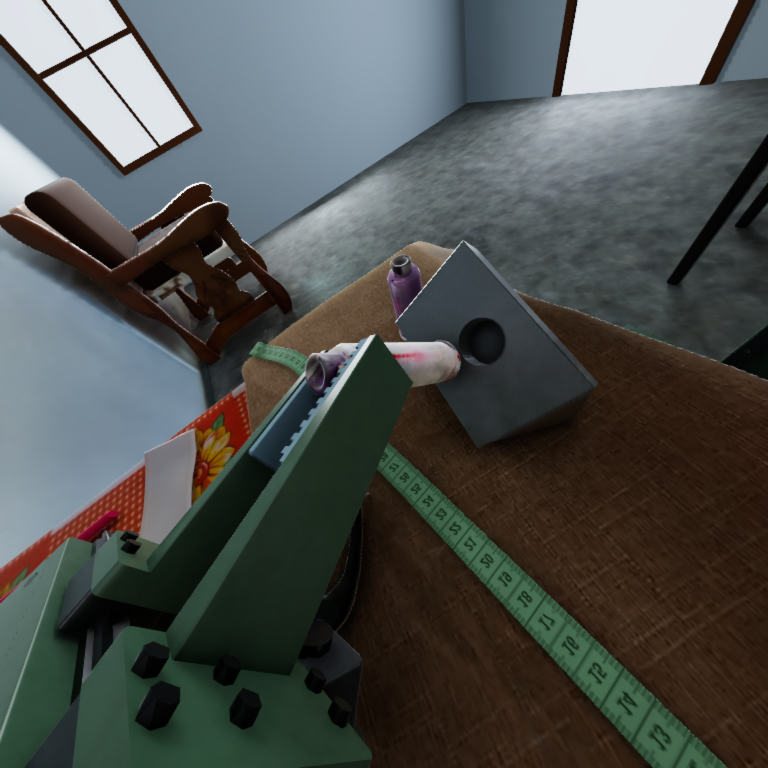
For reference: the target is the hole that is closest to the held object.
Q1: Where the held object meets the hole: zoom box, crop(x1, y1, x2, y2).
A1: crop(280, 230, 560, 510)
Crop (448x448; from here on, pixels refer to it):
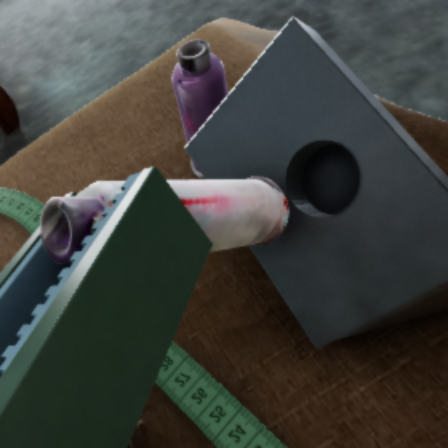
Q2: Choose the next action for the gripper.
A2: Shift the held object 10.0 mm up in the image and 17.4 mm closer to the camera. Then push it straight in.
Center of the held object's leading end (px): (258, 211)
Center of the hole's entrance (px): (320, 179)
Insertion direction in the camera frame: [0.68, -0.11, 0.72]
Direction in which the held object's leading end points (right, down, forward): [0.68, -0.09, 0.73]
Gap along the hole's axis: 11.0 mm
